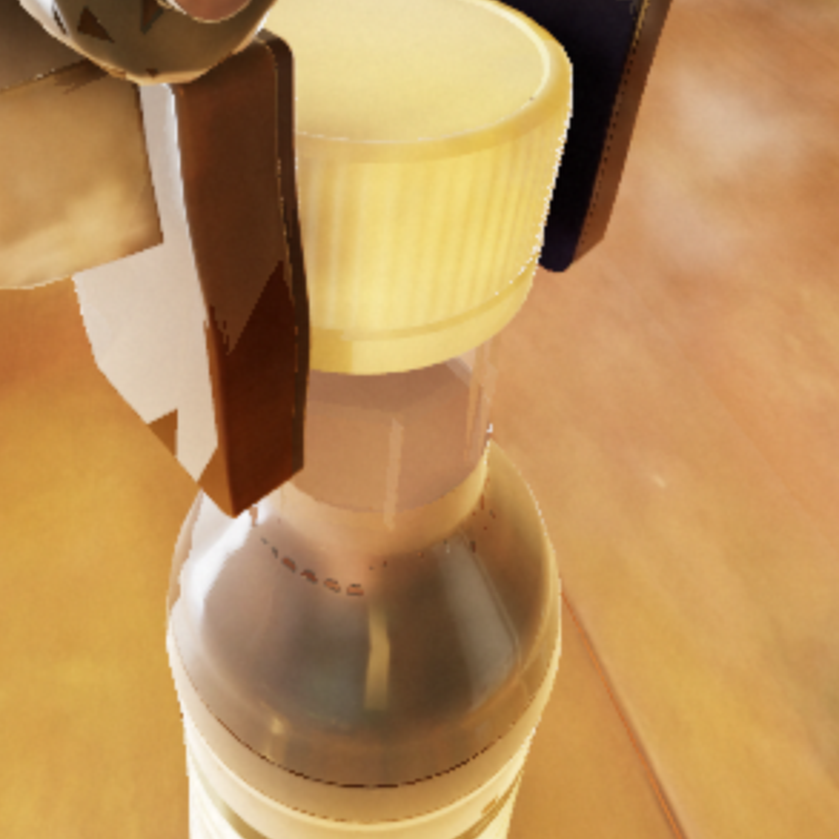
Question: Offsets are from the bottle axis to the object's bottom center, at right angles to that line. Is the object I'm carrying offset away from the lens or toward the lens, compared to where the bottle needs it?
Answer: It's offset away from the lens.
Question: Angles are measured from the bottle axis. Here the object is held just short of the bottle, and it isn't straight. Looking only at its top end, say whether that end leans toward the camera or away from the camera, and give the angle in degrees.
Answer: Away from the camera, 1.7°
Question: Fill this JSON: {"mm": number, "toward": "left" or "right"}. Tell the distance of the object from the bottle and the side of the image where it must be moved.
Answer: {"mm": 0.7, "toward": "right"}
